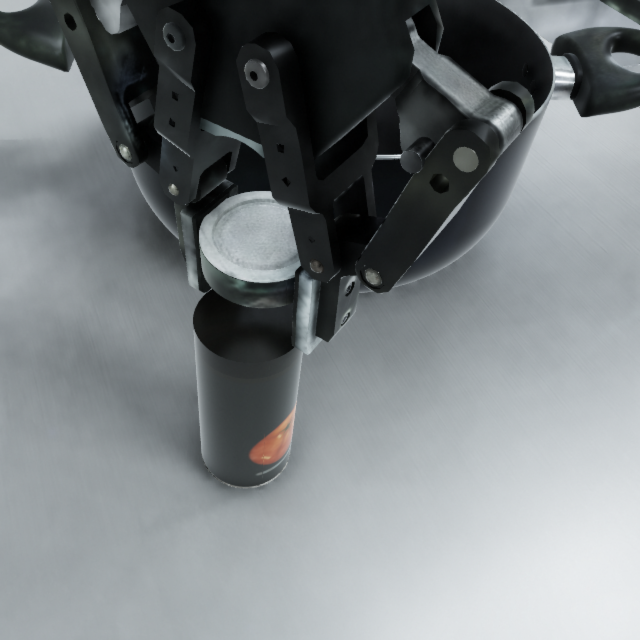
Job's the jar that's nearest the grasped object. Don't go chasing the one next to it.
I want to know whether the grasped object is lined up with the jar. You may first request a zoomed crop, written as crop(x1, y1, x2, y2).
crop(120, 180, 330, 390)
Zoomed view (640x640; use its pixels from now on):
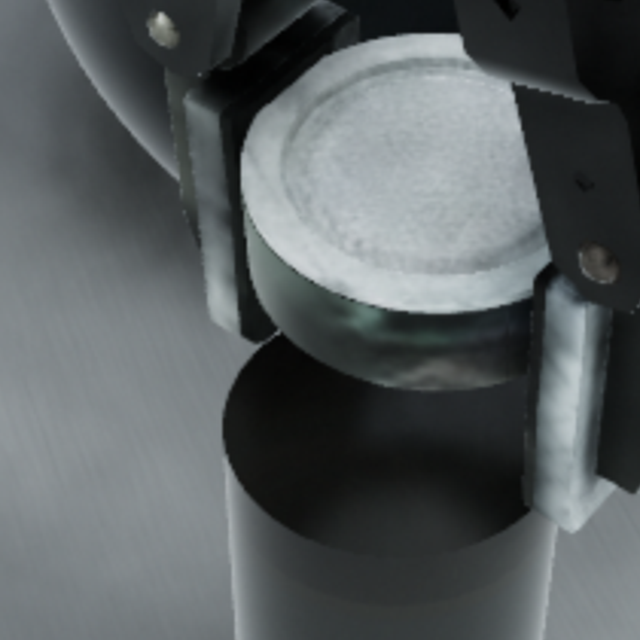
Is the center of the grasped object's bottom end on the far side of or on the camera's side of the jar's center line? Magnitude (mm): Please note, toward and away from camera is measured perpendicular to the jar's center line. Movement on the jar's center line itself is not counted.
2 mm to the far side
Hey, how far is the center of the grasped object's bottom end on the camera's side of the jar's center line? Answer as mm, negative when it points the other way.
-2
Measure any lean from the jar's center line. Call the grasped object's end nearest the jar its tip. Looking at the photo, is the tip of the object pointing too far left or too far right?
It's pointing too far right.
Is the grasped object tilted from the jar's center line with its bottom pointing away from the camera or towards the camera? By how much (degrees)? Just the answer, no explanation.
3° away
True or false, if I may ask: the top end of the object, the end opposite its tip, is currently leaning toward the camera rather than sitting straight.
True
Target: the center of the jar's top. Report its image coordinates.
[397, 421]
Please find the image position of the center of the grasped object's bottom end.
[437, 247]
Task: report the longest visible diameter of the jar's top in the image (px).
345
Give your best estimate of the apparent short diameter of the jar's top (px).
254
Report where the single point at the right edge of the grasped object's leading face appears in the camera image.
[623, 251]
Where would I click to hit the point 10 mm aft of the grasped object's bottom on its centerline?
[437, 181]
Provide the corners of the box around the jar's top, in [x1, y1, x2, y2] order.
[222, 301, 567, 556]
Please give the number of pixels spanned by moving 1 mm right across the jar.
8.6
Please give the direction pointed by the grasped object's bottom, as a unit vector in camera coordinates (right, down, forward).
[-0.06, 0.62, 0.78]
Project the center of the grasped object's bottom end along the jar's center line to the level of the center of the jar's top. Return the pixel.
[429, 407]
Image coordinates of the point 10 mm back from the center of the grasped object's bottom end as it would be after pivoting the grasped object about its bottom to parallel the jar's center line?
[440, 177]
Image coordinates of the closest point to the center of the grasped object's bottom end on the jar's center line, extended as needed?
[402, 261]
